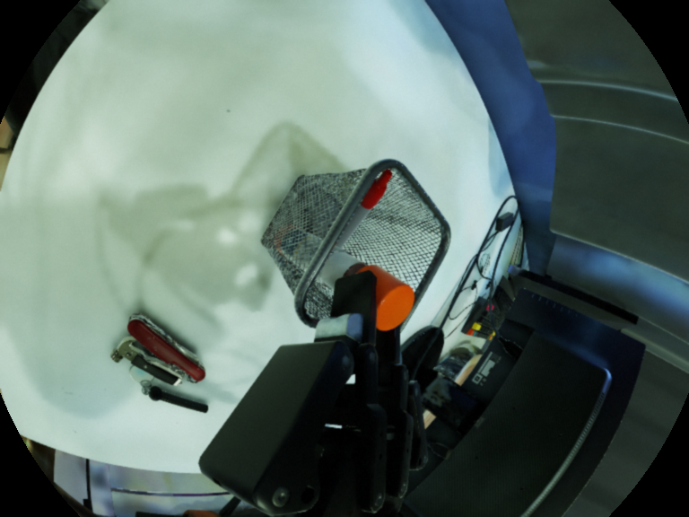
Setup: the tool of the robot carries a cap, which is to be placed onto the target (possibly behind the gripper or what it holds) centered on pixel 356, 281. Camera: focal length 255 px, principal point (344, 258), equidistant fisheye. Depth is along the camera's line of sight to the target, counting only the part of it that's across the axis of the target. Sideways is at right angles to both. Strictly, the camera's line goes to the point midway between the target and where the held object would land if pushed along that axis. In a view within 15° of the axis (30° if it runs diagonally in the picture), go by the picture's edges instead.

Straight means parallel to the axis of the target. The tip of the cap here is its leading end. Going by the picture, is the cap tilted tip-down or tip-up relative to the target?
tip-up
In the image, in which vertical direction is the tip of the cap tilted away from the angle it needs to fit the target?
Up
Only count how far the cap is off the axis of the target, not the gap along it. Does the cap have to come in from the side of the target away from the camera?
Yes
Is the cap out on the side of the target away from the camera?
Yes
